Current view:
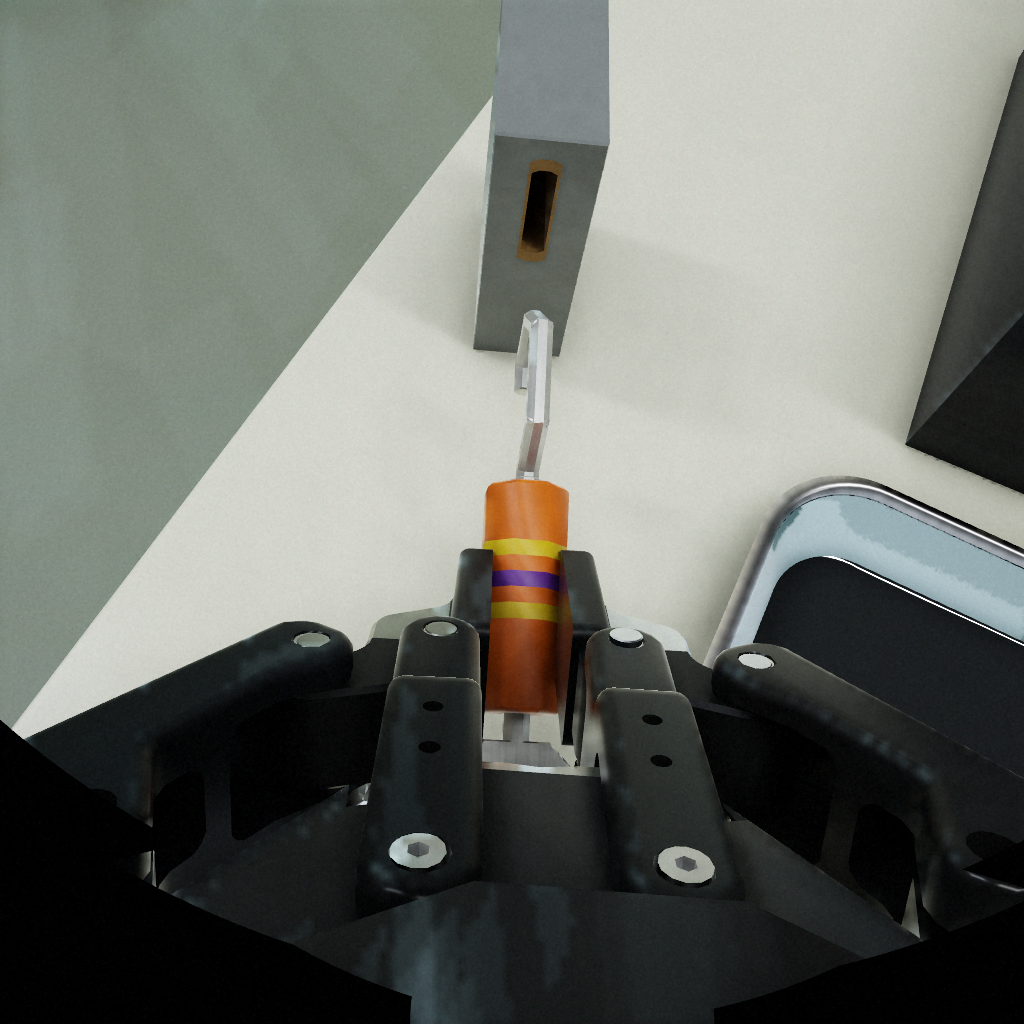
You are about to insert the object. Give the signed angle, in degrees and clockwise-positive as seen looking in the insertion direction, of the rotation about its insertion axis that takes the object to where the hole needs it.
-3°
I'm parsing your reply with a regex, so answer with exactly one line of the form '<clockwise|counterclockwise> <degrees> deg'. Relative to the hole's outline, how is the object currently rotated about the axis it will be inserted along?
clockwise 3 deg
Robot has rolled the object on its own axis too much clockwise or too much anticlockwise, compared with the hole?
clockwise
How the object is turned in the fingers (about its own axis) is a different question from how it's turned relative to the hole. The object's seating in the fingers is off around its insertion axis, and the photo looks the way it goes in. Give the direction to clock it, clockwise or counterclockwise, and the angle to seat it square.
counterclockwise, 6°
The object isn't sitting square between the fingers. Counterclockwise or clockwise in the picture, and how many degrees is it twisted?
Clockwise, 6°
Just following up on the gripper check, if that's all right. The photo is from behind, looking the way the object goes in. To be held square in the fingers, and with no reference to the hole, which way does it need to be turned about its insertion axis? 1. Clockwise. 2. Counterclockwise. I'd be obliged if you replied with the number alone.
2
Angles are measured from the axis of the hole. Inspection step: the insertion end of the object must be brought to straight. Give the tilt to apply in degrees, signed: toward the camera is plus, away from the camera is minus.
-12°
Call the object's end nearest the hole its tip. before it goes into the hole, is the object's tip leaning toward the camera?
yes
